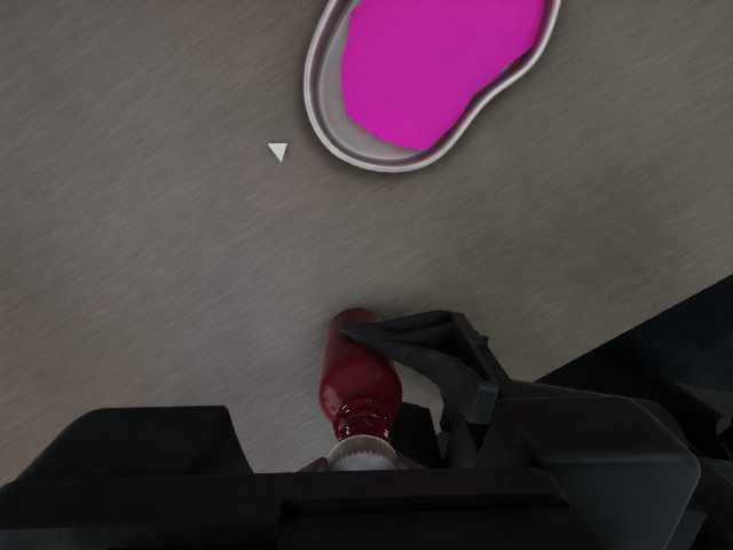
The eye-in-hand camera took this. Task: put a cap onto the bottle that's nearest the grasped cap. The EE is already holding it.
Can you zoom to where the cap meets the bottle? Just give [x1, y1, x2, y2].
[270, 370, 440, 540]
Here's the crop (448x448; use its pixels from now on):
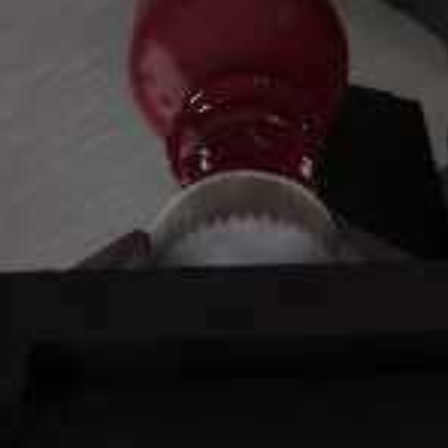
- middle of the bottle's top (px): (250, 215)
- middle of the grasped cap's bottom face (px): (243, 251)
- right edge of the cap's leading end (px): (337, 243)
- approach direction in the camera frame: [-0.06, -0.26, 0.96]
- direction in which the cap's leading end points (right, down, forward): [-0.04, -0.23, 0.97]
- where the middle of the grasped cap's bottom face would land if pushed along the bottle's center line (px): (236, 145)
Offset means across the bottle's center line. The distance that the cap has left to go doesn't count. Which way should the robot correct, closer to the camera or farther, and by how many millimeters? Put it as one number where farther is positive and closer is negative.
+16 mm
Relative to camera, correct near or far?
Far
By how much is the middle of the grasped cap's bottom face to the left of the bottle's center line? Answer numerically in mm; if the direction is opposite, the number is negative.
2
